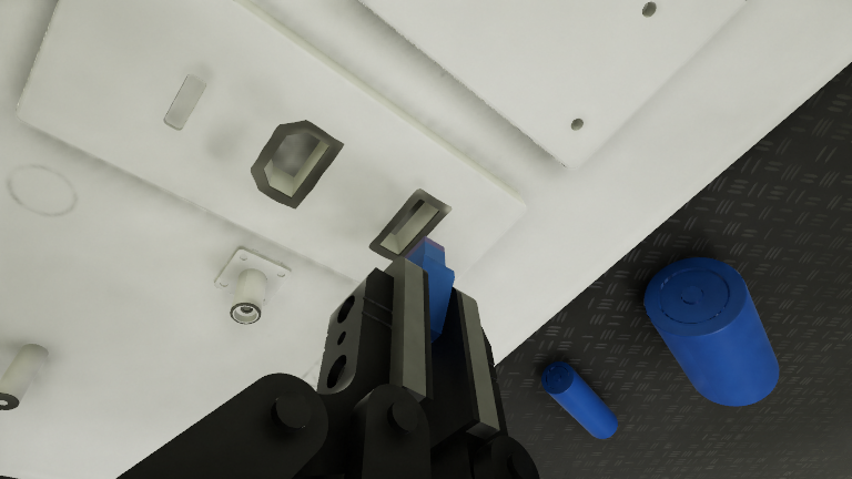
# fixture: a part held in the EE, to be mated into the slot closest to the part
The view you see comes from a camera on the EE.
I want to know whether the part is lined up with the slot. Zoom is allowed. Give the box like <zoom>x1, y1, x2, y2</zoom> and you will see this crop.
<zoom>330, 180, 480, 330</zoom>
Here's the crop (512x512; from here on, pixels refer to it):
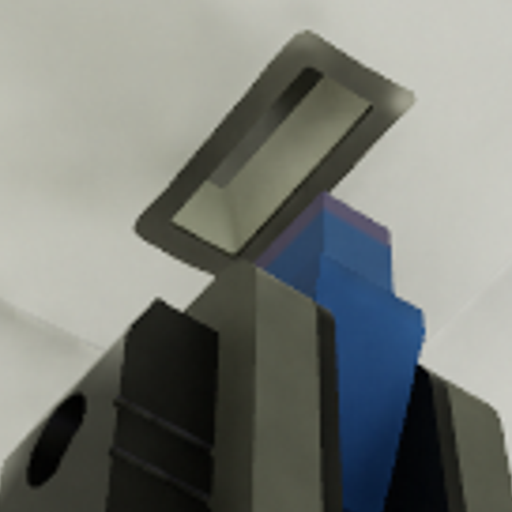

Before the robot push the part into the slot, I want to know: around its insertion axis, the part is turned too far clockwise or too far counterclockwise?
Too far counterclockwise

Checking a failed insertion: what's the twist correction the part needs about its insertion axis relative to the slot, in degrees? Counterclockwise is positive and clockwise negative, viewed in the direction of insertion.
-2°

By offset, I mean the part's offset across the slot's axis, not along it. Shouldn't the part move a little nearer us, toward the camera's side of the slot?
Yes

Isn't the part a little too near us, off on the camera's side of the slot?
No

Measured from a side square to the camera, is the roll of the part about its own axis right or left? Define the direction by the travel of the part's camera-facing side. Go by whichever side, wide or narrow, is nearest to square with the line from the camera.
Right

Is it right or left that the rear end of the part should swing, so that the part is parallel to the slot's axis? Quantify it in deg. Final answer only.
Right, 8°

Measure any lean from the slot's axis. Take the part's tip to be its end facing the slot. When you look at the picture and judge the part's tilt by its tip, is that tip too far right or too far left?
The tip is too far right.

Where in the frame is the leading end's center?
[286, 282]

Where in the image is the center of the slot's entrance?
[270, 166]

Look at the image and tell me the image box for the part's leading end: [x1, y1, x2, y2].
[186, 189, 391, 367]

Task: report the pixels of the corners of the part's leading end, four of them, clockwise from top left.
[323, 189], [391, 229], [252, 367], [186, 332]

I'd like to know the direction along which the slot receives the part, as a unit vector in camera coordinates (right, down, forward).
[-0.15, -0.59, 0.79]

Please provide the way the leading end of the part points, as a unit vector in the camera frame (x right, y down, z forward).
[-0.01, -0.62, 0.78]

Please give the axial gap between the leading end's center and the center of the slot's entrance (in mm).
13.2 mm

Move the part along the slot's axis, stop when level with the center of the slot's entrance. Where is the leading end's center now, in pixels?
[265, 185]

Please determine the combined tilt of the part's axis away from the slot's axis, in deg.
8°
